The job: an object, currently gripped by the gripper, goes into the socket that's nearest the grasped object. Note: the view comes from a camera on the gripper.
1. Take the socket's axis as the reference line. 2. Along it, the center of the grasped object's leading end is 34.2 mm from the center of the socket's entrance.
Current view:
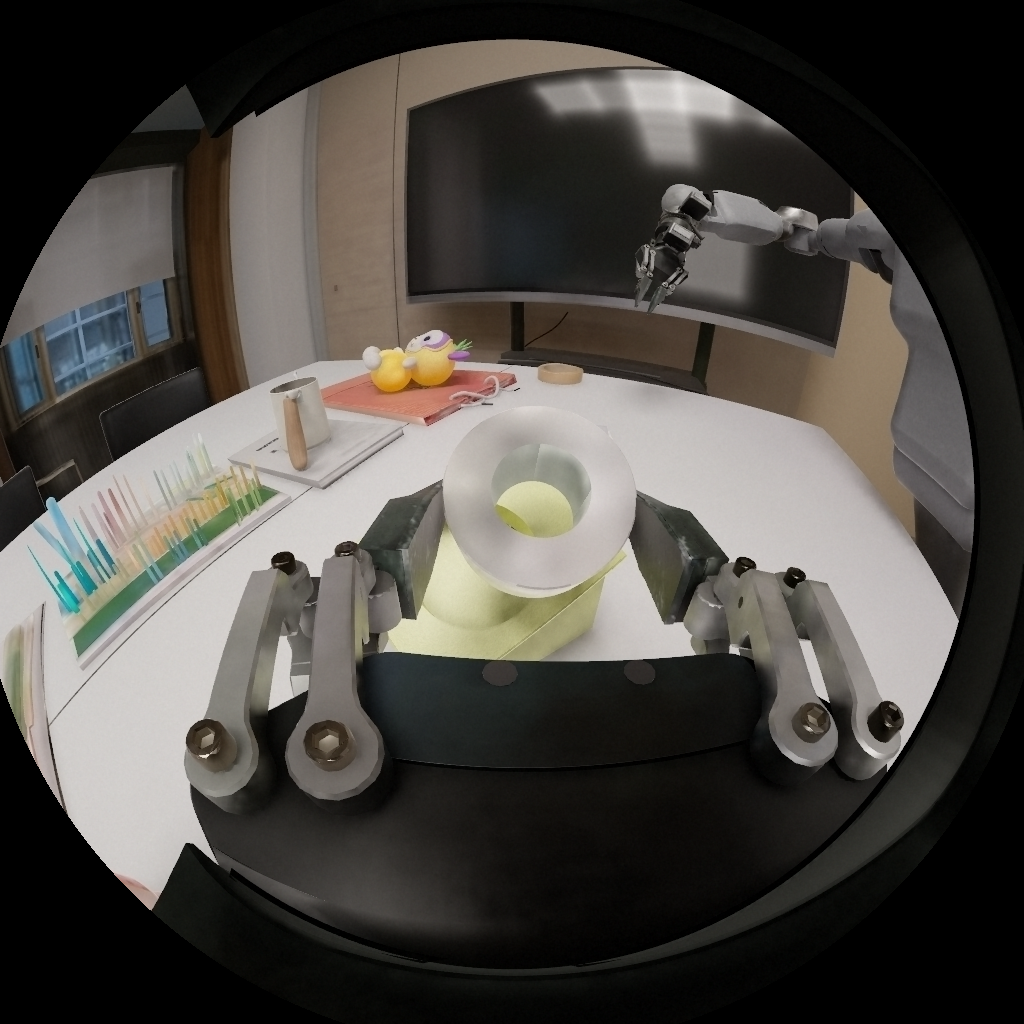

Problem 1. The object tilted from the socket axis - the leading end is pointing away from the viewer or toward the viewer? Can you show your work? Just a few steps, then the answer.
If it were straight, the object would be seen about 23° from end-on
It's seen about 17° from end-on
Its rear end leans 23 - 17 = 6° toward the viewer, so its leading end points away from the viewer
So: away
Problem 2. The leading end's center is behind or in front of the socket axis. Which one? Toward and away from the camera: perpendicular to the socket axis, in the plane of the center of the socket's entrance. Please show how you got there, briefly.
Leading end at (533, 518), socket at (473, 561)
Gap along the axis ≈ 34.2 mm
Pushed straight in, it lands at (526, 545)
Its miss has a component of 17.8 px away from the viewer
Scale that way ≈ 2.0 px/mm
Offset = 17.8 / 2.0 = 8.9 mm
So: behind
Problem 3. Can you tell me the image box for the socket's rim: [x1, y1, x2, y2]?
[407, 501, 541, 628]
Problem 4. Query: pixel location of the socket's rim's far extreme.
(477, 500)
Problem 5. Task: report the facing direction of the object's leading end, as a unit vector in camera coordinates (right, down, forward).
[-0.03, 0.30, 0.95]
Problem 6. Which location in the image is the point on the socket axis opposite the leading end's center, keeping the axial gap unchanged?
(468, 537)
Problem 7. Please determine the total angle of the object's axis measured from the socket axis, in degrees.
6°
